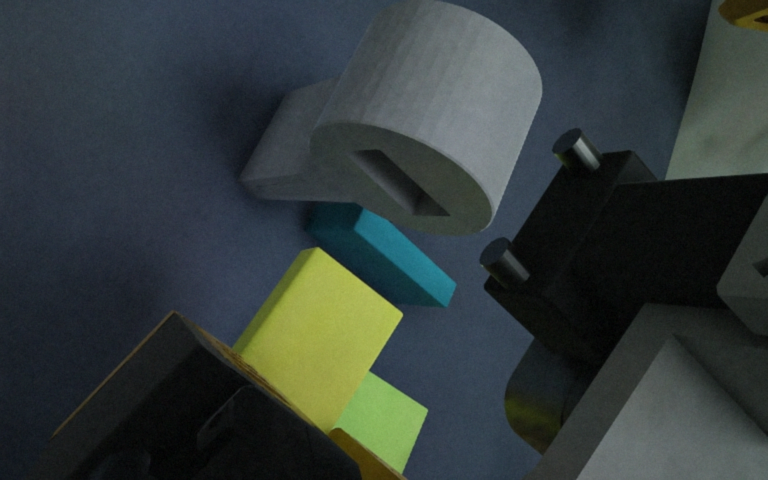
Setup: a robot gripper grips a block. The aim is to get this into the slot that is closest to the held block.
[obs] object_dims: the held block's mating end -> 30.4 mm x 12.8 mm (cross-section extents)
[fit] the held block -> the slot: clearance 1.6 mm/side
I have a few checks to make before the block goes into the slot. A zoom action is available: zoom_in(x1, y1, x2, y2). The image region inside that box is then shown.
zoom_in(230, 90, 580, 440)
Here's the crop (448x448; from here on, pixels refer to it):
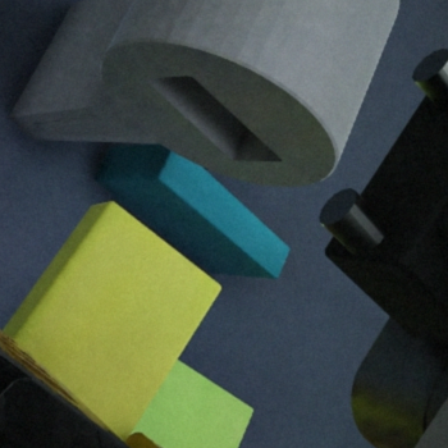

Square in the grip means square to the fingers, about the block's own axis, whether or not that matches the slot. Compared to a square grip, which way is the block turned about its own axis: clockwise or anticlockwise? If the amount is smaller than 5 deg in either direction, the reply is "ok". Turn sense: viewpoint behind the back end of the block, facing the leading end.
anticlockwise

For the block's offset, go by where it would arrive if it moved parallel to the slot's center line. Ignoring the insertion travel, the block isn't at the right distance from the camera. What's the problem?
It's too close to the camera.

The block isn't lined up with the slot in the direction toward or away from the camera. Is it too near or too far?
Too near

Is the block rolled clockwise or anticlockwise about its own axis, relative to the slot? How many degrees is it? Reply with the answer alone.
anticlockwise, 20 deg

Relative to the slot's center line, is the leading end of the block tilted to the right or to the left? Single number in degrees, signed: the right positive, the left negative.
9

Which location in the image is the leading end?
(157, 244)

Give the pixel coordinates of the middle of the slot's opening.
(215, 121)

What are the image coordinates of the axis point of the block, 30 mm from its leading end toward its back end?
(76, 365)

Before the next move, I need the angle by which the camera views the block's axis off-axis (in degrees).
75 deg

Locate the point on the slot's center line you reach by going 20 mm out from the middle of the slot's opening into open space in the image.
(180, 197)

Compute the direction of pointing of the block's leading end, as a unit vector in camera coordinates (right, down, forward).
[0.52, -0.78, 0.34]

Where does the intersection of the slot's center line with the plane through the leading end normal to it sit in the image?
(157, 246)

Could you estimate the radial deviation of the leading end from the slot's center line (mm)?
2.0 mm
